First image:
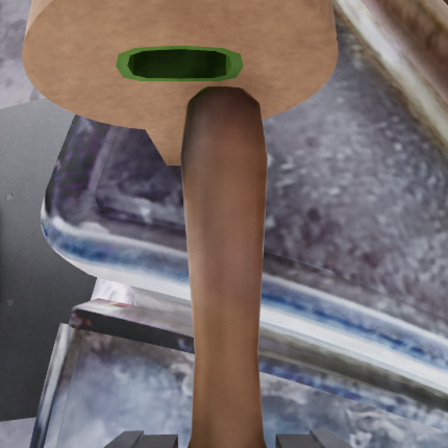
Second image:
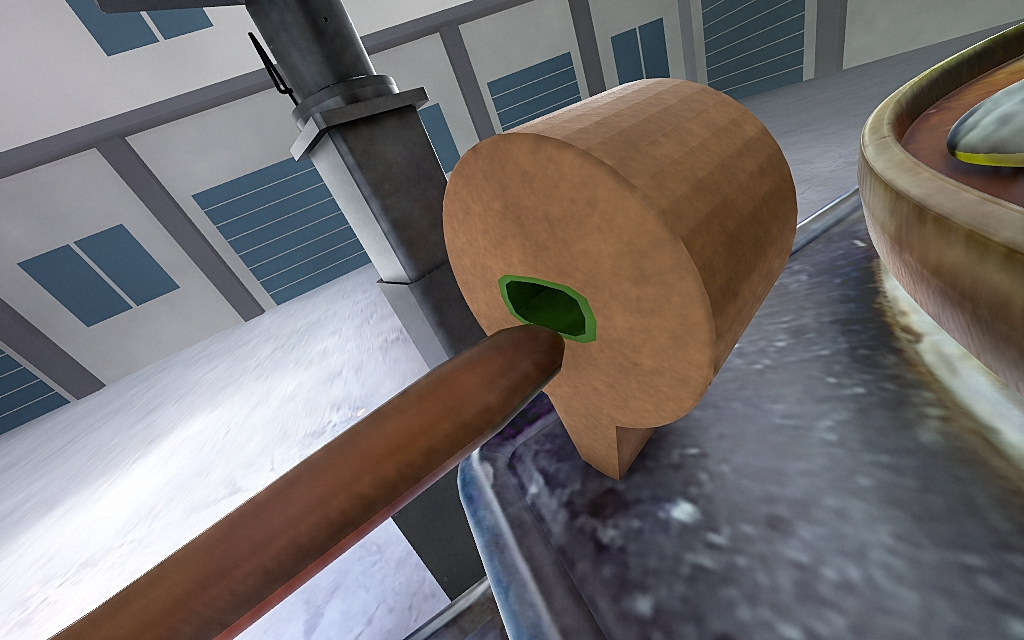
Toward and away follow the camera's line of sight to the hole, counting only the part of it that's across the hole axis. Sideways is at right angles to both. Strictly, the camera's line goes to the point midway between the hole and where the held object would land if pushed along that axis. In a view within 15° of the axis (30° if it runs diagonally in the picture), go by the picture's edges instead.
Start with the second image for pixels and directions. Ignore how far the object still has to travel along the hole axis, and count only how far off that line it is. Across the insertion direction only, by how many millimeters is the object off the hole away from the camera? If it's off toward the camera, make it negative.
-9.3 mm

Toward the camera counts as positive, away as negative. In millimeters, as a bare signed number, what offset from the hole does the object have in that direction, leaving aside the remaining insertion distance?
9.3

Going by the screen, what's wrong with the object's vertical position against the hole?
It's low

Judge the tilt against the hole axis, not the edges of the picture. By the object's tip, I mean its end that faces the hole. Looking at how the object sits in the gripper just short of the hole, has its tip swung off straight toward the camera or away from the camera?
Its tip has swung 3° away from the camera.

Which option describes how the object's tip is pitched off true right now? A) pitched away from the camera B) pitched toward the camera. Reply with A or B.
A

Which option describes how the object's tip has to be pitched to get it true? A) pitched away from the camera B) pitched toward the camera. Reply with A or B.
B

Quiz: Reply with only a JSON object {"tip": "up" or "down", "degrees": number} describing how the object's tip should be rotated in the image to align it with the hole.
{"tip": "up", "degrees": 4}

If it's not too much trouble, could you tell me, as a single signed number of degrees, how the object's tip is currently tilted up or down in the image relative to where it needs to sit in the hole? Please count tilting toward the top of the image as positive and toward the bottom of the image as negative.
-4°
